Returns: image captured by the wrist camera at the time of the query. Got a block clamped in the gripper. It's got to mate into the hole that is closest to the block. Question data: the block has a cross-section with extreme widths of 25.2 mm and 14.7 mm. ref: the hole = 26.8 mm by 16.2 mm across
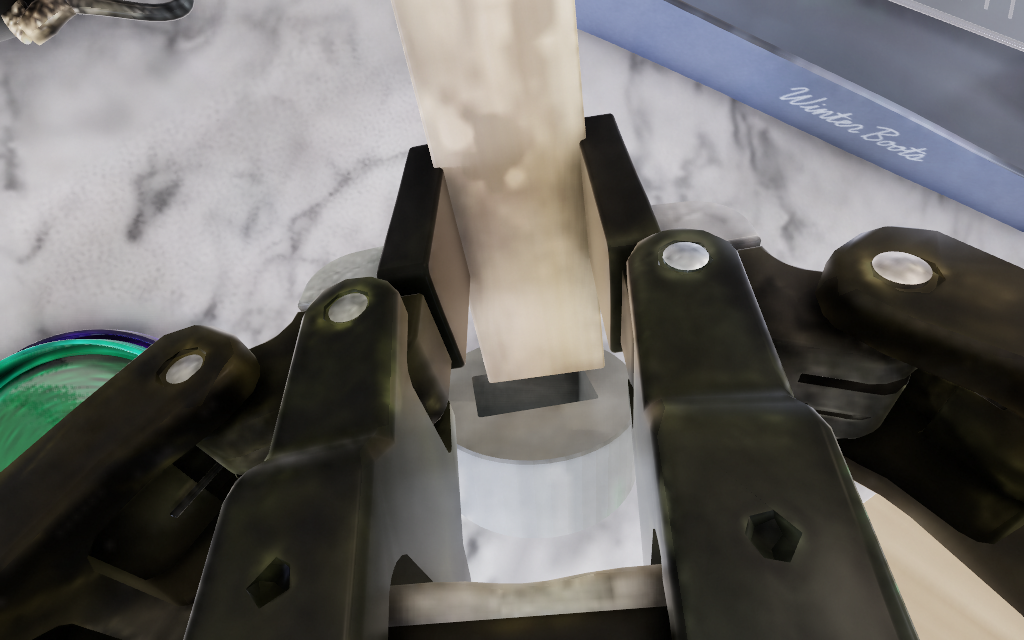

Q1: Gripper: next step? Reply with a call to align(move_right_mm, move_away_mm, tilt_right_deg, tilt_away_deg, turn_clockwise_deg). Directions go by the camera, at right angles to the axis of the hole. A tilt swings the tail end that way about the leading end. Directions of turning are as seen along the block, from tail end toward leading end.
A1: align(-3.2, -1.8, 5, 7, -10)
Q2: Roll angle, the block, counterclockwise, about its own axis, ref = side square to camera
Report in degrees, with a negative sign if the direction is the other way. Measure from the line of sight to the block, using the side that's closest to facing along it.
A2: -2.3
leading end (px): (544, 355)
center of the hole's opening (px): (532, 386)
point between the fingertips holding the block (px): (516, 178)
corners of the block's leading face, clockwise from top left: (490, 344), (595, 329), (605, 369), (489, 384)
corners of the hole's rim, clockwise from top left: (471, 376), (578, 360), (599, 398), (478, 417)
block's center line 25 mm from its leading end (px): (528, 258)
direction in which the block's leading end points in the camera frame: [0.17, 0.82, 0.55]
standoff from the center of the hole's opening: 7.0 mm
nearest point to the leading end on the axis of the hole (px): (530, 360)
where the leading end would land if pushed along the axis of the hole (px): (545, 381)
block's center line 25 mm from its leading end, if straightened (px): (539, 251)
